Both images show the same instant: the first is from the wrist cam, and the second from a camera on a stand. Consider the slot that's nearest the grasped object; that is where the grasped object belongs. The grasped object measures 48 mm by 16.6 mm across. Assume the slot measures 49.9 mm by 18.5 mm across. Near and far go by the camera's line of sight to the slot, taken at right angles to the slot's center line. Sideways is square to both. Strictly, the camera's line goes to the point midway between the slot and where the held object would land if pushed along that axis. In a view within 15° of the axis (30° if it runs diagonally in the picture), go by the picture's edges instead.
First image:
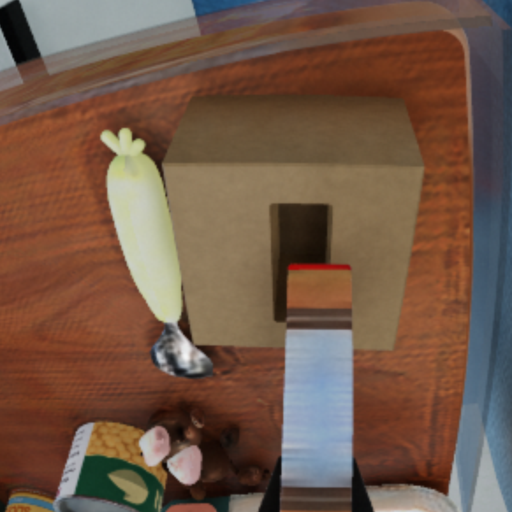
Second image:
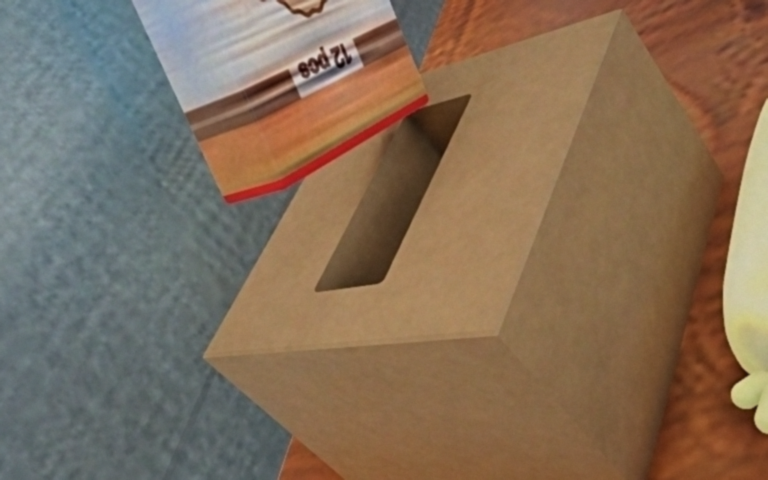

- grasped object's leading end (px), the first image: [319, 296]
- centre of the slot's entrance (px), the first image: [300, 268]
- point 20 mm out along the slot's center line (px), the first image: [299, 313]
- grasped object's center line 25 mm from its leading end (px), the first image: [318, 377]
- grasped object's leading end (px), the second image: [334, 150]
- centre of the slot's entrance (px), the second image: [395, 189]
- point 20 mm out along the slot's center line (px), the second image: [333, 118]
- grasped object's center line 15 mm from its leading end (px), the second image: [303, 79]
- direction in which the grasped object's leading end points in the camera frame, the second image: [0.38, 0.90, 0.23]
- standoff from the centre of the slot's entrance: 12.9 mm
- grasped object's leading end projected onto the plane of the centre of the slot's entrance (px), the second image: [373, 194]
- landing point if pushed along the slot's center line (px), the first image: [319, 268]

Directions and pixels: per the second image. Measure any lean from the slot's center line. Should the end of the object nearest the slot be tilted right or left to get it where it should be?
right

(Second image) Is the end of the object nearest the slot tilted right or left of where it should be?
left

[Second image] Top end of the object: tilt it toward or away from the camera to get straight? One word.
toward

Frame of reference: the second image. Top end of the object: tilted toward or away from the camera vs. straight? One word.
away

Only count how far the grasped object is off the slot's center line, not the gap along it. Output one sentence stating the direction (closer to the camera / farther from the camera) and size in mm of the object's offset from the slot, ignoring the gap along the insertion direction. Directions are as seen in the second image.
The object is 4.4 mm farther from the camera.

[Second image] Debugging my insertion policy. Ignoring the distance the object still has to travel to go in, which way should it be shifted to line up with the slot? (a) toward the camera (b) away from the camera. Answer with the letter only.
a

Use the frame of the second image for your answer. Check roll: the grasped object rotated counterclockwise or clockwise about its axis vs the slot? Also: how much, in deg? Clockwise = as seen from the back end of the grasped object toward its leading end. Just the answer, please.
1 degree counterclockwise

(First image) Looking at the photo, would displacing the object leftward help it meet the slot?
Yes

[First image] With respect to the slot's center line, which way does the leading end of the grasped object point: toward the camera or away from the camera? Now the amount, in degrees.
25 degrees toward

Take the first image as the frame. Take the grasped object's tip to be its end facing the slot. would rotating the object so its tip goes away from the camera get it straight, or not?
yes
